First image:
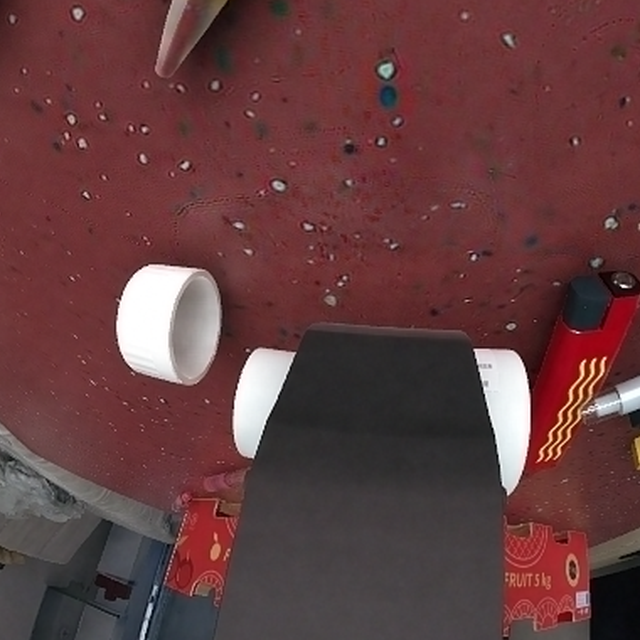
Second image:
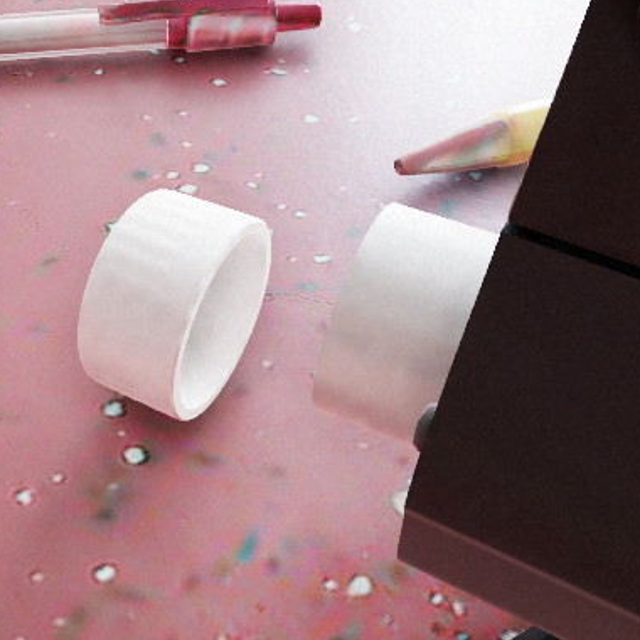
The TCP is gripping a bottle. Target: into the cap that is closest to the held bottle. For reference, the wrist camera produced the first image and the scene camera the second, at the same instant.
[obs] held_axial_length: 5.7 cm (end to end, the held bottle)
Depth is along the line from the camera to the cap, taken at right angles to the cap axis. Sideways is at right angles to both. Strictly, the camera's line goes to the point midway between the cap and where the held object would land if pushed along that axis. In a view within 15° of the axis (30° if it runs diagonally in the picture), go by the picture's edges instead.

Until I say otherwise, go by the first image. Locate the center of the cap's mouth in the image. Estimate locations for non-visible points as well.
(197, 327)

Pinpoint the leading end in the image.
(255, 402)

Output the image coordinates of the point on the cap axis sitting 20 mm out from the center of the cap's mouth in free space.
(271, 338)

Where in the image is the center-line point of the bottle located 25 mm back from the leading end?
(364, 417)

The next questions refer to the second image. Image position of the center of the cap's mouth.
(224, 322)

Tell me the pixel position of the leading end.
(356, 308)

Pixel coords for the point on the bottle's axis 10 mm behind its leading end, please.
(437, 336)

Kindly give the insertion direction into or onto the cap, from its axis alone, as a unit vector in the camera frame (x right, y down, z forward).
[-0.86, -0.37, 0.36]

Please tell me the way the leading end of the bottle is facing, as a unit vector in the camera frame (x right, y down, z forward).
[-0.86, -0.36, 0.36]

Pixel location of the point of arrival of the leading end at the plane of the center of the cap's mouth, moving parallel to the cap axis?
(215, 255)

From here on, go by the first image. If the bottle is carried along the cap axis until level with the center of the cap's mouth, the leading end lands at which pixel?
(181, 388)

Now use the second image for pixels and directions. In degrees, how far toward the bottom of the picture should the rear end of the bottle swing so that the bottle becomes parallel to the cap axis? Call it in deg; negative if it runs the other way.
1.0

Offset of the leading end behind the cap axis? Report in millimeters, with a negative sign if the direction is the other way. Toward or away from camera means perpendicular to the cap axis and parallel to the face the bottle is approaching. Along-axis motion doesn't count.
-14

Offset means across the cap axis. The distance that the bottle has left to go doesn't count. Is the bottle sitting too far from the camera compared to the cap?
No

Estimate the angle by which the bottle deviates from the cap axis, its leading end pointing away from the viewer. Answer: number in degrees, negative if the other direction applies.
0.0
